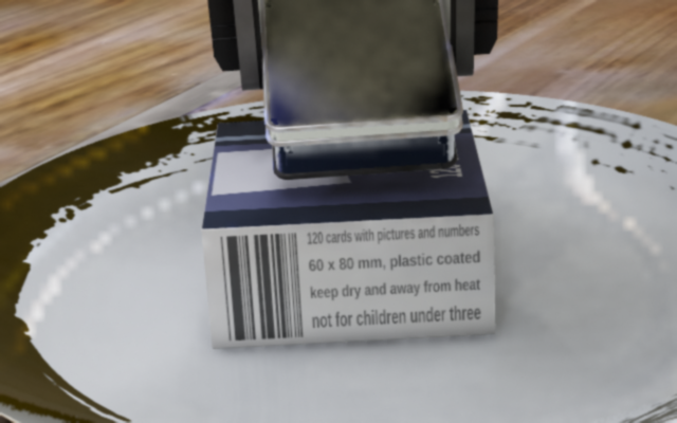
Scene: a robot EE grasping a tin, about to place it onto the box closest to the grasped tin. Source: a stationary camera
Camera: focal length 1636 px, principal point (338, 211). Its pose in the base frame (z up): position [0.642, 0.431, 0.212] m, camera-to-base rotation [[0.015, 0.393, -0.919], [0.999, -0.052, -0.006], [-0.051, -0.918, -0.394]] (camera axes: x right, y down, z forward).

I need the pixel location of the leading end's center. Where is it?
(357, 88)

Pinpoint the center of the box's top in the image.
(344, 163)

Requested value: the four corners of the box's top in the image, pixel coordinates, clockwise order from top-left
(216, 121), (467, 108), (495, 213), (199, 229)

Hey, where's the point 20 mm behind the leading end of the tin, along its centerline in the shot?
(355, 33)

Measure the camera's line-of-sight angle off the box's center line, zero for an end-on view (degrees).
68°

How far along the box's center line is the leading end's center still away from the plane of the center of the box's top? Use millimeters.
20.9 mm

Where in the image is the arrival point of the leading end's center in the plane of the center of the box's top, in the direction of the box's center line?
(360, 156)

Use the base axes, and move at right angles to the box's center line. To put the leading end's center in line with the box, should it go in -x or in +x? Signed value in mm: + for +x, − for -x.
5.3

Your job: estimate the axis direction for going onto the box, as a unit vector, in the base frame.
[0.00, 0.00, -1.00]

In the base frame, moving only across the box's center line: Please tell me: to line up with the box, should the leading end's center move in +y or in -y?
-y

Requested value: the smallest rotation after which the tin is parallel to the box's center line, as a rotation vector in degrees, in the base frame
[0, -21, 0]

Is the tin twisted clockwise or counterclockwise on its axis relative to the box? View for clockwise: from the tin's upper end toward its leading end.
Counterclockwise

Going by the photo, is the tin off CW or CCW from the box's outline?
It's off 2° CCW.

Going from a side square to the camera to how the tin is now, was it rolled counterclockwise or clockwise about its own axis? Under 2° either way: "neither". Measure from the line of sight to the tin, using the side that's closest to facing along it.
Counterclockwise

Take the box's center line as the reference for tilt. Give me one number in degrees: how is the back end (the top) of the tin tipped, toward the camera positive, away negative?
+21°

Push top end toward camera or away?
away

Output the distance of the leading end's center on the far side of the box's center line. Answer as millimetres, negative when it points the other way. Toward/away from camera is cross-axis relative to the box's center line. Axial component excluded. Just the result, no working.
5.3

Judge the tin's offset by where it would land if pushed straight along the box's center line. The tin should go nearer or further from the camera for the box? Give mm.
Nearer, 5.3 mm.

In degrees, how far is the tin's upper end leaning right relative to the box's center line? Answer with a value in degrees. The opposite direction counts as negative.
0

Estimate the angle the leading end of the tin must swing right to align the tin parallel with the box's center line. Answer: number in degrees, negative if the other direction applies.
0
